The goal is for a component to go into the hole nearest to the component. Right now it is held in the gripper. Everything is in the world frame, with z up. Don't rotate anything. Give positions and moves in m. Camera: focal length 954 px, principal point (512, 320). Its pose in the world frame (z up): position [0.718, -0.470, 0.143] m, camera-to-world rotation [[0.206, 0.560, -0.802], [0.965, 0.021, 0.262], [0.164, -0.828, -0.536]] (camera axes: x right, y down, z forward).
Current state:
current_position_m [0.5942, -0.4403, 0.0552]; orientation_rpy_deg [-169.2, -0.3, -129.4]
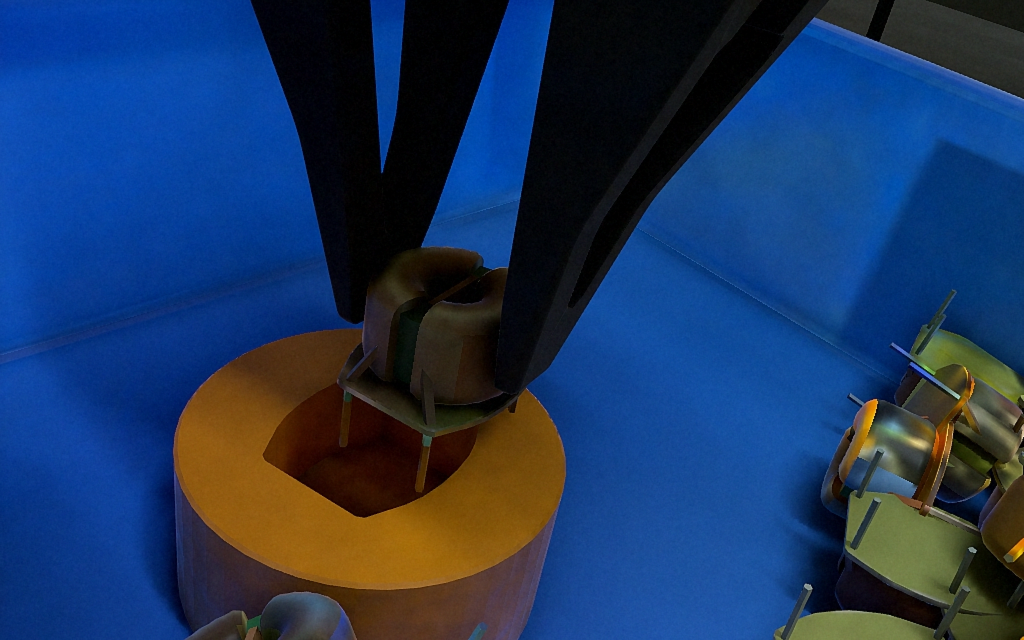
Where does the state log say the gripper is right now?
[0.5942, -0.4403, 0.0552]
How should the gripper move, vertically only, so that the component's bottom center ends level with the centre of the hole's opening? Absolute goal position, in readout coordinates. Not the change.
[0.5942, -0.4403, 0.0532]
